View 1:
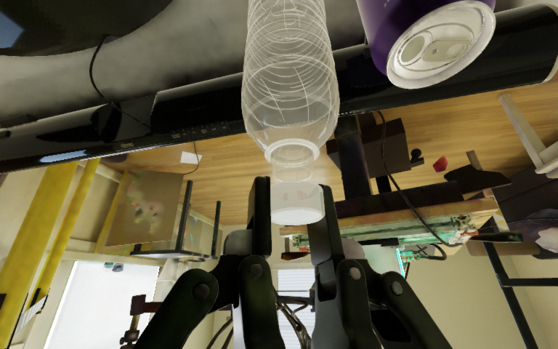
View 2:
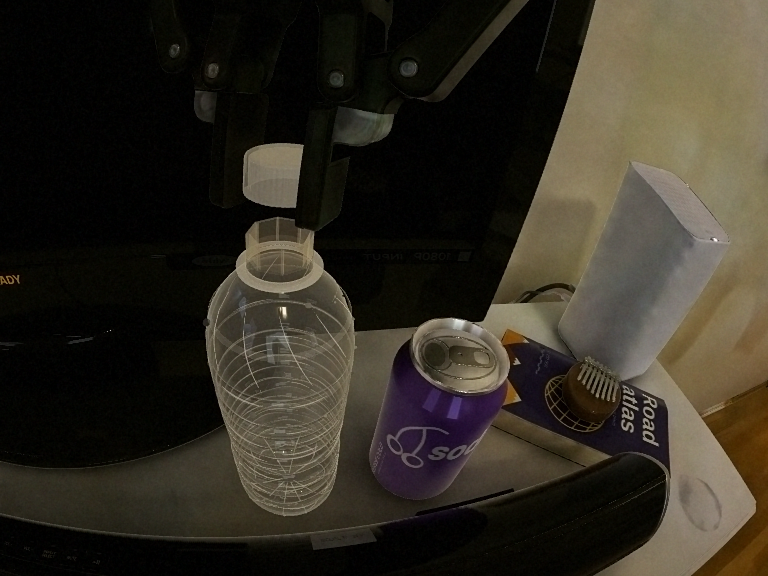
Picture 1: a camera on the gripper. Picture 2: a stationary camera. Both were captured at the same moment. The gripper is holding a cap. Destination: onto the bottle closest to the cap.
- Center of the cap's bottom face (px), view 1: [293, 192]
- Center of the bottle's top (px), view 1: [292, 174]
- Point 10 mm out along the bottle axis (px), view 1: [293, 191]
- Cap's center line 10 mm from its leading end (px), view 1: [294, 211]
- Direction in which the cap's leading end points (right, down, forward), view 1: [-0.01, -0.89, 0.45]
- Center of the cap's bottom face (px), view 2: [285, 190]
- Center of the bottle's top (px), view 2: [279, 232]
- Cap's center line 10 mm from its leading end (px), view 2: [286, 163]
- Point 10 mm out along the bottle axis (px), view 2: [280, 206]
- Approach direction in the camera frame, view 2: [-0.16, 0.79, 0.59]
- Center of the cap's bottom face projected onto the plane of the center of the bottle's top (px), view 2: [283, 223]
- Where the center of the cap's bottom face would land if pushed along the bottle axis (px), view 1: [292, 169]
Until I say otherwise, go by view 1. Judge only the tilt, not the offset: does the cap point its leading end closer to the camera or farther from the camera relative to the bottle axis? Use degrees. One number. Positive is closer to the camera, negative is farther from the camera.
-2
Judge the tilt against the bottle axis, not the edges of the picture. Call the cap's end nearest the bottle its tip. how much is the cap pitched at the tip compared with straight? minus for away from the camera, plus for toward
-2°
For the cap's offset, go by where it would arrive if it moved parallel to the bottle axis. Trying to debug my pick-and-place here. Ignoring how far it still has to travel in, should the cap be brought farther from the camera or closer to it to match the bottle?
Farther
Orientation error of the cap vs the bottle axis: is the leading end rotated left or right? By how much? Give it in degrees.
0 degrees
